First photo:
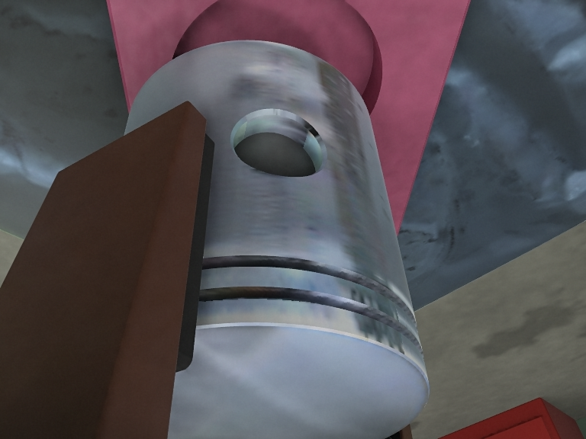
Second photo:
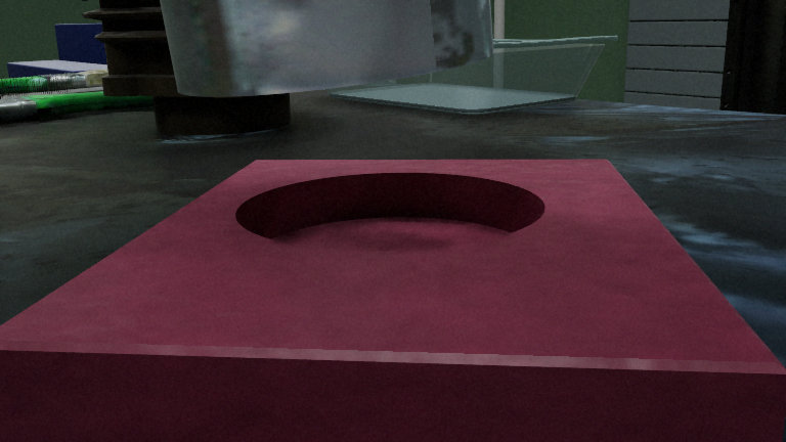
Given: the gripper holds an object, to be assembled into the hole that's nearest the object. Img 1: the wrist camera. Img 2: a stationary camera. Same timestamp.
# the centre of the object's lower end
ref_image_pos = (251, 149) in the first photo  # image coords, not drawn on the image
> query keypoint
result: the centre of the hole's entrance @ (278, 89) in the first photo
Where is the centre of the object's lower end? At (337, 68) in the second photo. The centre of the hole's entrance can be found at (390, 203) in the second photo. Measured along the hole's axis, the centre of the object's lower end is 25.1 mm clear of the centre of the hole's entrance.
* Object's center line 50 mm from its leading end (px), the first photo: (250, 345)
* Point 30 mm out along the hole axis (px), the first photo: (292, 162)
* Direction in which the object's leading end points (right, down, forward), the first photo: [-0.05, -0.76, 0.65]
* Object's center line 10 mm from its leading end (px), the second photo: (329, 11)
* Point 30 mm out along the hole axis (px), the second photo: (385, 39)
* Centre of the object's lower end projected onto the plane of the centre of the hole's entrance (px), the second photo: (343, 203)
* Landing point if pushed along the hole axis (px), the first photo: (244, 89)
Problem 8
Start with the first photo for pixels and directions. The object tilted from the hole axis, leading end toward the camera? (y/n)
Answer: Yes
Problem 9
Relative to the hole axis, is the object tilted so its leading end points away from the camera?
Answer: No
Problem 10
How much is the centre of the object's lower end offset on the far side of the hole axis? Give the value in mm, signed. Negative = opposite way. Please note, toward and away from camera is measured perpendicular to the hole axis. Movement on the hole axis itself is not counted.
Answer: -1.6
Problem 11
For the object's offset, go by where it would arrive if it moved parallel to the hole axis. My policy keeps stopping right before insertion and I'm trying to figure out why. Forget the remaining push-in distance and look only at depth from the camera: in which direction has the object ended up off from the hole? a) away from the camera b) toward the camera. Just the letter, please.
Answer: b
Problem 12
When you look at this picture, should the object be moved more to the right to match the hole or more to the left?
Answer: right
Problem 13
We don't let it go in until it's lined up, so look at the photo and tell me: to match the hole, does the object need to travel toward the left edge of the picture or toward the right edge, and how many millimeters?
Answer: Toward the right edge, 8.9 mm
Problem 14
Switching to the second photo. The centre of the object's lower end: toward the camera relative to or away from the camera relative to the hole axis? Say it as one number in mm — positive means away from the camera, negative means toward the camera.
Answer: 1.6
